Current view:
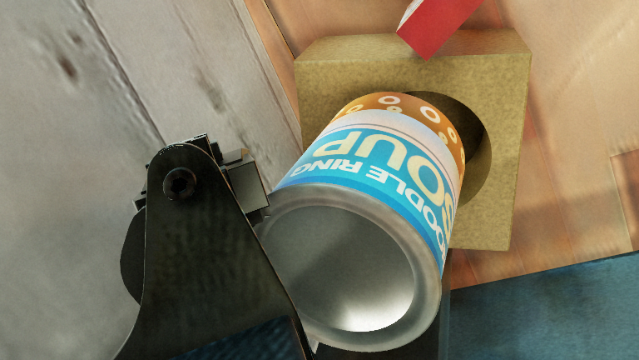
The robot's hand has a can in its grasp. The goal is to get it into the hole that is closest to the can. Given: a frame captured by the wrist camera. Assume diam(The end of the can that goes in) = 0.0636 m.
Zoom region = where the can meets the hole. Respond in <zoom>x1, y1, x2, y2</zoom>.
<zoom>210, 0, 570, 360</zoom>
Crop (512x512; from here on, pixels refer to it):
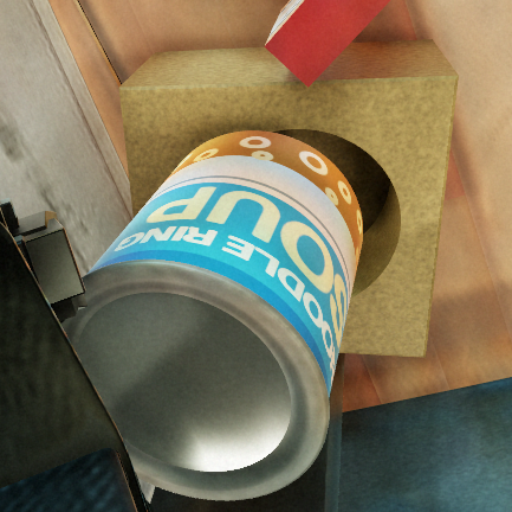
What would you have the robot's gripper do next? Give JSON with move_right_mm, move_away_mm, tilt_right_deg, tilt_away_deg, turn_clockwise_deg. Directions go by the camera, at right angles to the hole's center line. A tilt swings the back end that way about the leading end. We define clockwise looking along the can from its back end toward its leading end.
{"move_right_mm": 11.6, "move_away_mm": 2.8, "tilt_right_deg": 8, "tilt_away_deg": -3, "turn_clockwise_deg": 0}
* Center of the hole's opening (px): (295,225)
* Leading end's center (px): (258,227)
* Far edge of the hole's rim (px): (282,309)
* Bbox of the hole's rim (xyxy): [197, 129, 400, 310]
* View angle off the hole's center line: 25°
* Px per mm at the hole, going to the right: 3.1
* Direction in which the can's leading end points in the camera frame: [0.35, -0.49, 0.80]
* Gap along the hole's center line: 10.2 mm
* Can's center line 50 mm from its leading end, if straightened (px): (241,311)
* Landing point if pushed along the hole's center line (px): (261,213)
